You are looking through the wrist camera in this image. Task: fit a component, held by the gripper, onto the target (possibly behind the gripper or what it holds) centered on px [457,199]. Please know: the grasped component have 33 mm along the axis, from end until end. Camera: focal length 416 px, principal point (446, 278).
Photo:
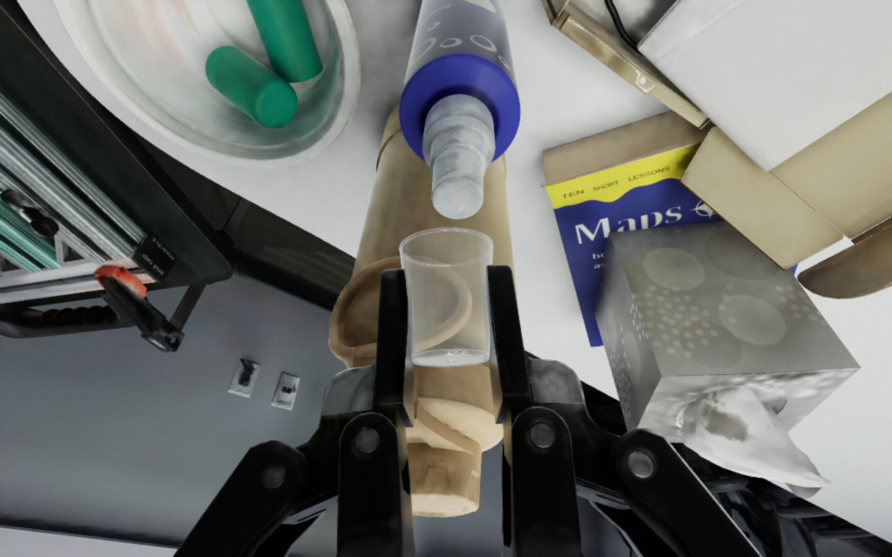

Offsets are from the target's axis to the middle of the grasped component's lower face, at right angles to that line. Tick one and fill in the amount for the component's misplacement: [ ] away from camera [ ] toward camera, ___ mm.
Toward camera, 0.9 mm
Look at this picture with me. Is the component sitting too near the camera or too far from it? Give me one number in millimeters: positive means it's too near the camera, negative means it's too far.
+0.9 mm
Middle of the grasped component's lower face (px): (446, 247)
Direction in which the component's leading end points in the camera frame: [-0.03, -0.94, 0.33]
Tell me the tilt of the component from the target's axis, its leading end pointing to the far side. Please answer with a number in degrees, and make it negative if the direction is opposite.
-21.7
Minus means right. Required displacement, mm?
-3.0 mm
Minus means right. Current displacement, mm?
3.0 mm
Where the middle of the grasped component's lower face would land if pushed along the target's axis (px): (448, 197)
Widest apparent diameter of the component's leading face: 94 px
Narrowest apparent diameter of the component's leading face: 38 px
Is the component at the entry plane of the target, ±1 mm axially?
No
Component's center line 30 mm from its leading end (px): (450, 349)
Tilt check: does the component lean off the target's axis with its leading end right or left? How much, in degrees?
Left, 4.0 degrees
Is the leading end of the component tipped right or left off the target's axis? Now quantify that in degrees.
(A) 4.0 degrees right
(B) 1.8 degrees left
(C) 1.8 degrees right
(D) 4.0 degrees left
D
